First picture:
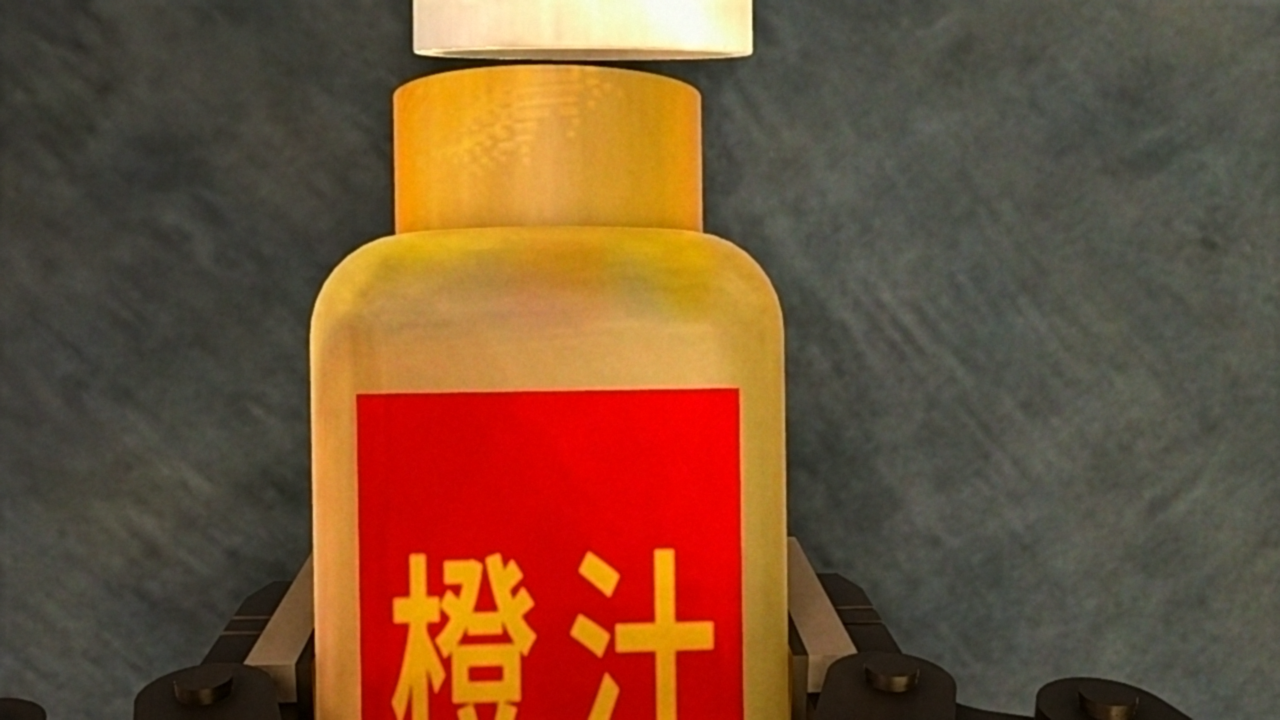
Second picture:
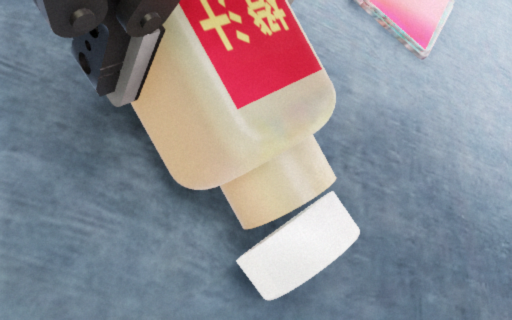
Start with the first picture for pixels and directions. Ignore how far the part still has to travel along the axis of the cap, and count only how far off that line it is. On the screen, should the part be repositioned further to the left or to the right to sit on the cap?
It should be repositioned further to the right.

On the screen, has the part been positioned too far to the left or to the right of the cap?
It has been positioned too far to the left.

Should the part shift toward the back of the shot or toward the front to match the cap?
Toward the back

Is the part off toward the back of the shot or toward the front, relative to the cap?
Toward the front

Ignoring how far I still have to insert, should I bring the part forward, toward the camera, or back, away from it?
I should bring it back.

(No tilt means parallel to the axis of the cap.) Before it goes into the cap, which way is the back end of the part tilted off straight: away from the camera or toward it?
The back end is tilted 12° toward the camera.

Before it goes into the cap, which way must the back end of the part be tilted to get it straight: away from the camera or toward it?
The back end must be tilted 12° away from the camera.

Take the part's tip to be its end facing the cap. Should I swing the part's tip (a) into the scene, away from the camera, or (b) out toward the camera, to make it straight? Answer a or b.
b
